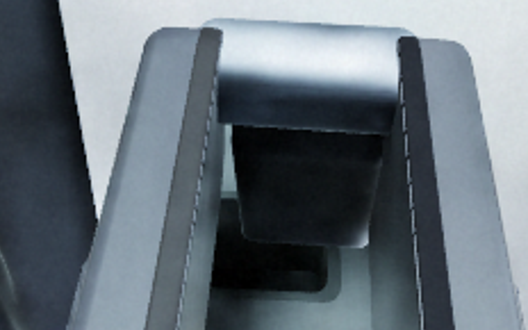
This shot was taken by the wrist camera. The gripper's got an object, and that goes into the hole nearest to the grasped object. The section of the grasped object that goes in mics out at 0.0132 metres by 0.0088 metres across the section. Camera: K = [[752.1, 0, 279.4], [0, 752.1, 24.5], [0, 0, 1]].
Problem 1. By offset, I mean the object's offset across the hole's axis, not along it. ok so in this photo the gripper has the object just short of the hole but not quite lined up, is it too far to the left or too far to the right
too far to the right
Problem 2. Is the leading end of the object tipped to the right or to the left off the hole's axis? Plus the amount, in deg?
0°
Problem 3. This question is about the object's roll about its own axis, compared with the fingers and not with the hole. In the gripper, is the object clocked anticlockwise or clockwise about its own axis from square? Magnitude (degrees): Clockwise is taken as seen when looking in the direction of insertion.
Clockwise, 1°
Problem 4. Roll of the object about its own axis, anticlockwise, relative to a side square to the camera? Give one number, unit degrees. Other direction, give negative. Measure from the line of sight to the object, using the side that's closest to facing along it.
-1
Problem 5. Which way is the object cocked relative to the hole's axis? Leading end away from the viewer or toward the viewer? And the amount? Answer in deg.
Away, 2°
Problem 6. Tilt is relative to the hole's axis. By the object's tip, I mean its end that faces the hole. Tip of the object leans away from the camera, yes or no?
Yes
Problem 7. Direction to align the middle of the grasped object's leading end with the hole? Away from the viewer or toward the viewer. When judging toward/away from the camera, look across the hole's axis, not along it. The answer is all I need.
Toward
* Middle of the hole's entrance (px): [255, 242]
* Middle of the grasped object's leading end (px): [306, 212]
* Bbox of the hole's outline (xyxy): [176, 197, 327, 293]
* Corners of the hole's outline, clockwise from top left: [191, 197], [327, 202], [327, 293], [176, 286]
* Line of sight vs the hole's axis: 30°
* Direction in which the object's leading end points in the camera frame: [0.01, 0.70, 0.71]
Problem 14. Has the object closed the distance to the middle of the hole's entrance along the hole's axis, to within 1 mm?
Yes
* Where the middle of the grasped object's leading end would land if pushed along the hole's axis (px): [306, 213]
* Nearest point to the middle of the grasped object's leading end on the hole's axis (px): [255, 241]
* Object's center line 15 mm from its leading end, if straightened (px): [308, 121]
